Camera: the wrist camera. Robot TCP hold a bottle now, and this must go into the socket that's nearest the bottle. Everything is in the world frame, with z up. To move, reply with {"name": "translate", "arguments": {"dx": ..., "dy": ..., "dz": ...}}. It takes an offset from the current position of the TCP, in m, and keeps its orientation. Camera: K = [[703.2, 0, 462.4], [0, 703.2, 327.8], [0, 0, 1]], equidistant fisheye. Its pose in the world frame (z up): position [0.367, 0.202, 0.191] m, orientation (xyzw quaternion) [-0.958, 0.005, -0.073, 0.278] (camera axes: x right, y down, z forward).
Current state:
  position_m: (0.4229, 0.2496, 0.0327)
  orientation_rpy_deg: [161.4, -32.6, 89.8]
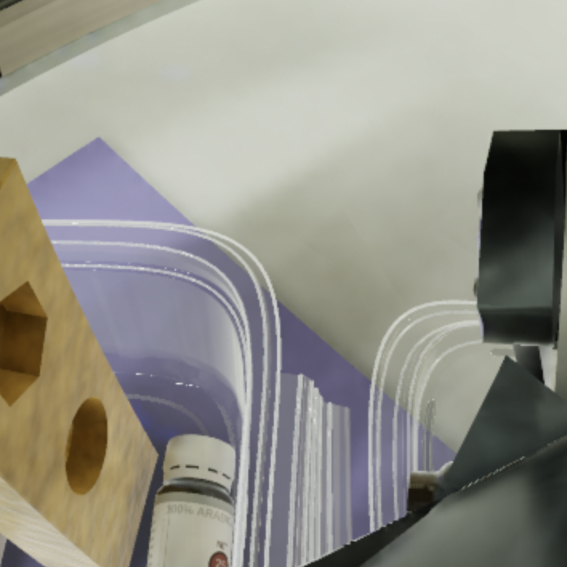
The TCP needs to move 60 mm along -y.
{"name": "translate", "arguments": {"dx": 0.0000, "dy": -0.0600, "dz": 0.0000}}
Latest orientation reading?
[161.4, -32.6, 89.8]
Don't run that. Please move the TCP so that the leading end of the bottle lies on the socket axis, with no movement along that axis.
{"name": "translate", "arguments": {"dx": 0.0001, "dy": 0.0005, "dz": 0.0049}}
